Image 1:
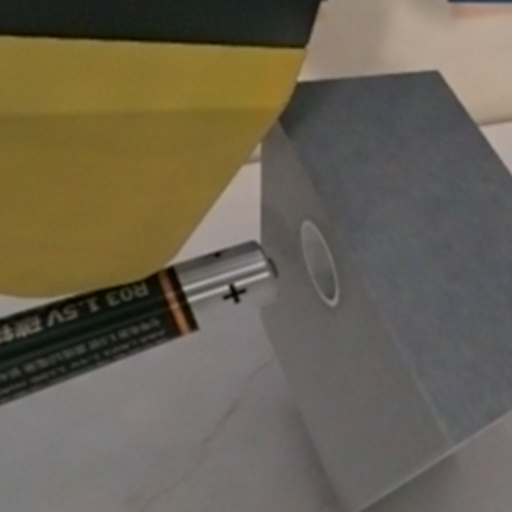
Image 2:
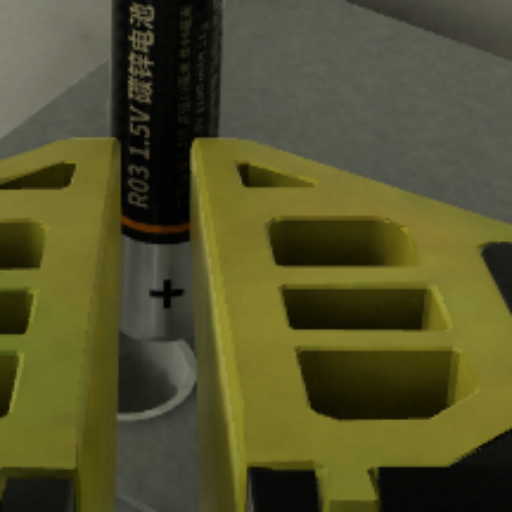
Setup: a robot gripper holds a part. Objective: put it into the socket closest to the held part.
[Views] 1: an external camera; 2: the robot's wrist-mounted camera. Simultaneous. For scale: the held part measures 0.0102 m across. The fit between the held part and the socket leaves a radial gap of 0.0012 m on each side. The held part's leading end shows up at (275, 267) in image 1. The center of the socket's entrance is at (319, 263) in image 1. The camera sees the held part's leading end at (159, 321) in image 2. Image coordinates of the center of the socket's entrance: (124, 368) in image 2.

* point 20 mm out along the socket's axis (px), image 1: (175, 307)
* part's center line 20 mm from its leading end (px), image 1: (125, 318)
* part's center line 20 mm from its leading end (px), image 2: (163, 144)
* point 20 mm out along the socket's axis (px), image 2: (124, 202)
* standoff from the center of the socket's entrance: 6 mm
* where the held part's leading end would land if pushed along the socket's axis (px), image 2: (158, 368)
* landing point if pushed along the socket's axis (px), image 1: (311, 256)
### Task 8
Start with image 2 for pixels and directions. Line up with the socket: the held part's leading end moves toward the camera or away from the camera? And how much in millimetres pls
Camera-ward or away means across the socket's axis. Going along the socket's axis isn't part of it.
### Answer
0 mm
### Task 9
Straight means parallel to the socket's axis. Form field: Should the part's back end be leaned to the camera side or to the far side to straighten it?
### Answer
The back end should be leaned 3.3° to the camera side.
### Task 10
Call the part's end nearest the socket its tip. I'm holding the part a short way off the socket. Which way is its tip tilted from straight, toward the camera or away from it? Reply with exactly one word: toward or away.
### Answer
toward
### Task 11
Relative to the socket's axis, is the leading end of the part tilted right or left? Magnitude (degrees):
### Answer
0.5 degrees left
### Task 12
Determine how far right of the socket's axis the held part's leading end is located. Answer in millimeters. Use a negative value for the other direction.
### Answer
3
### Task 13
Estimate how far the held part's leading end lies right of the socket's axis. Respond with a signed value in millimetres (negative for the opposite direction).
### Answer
3
